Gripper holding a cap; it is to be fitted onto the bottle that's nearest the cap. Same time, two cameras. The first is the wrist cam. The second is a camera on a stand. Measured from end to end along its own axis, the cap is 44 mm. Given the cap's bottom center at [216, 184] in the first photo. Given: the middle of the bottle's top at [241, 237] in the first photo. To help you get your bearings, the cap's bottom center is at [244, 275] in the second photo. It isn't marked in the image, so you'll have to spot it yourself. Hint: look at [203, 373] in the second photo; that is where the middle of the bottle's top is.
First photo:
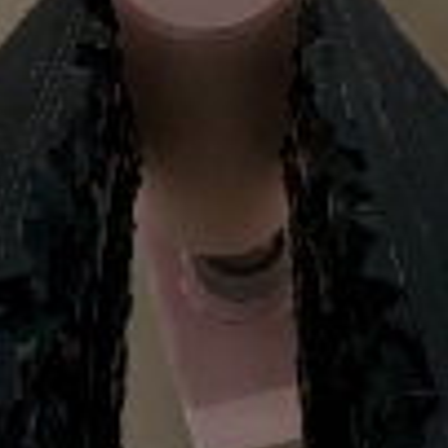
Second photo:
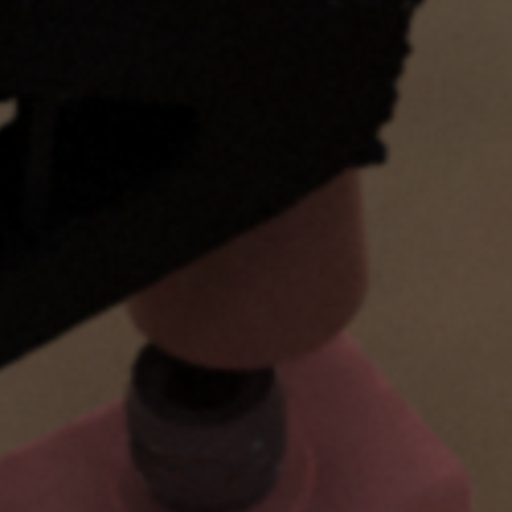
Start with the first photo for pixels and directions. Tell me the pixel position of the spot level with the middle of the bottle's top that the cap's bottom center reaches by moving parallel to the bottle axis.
[218, 206]
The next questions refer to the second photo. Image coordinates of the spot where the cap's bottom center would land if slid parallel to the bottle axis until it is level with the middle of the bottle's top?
[248, 333]
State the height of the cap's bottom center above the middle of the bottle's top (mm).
6.0 mm
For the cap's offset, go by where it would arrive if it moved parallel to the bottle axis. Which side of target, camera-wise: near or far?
Far.
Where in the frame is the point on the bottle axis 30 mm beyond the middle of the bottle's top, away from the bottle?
[178, 63]
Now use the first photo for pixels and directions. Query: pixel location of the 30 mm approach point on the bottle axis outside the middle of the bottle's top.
[238, 113]
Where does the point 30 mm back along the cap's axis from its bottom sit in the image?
[208, 46]
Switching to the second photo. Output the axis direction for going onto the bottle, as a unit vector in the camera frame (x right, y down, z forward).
[0.03, 0.69, 0.72]
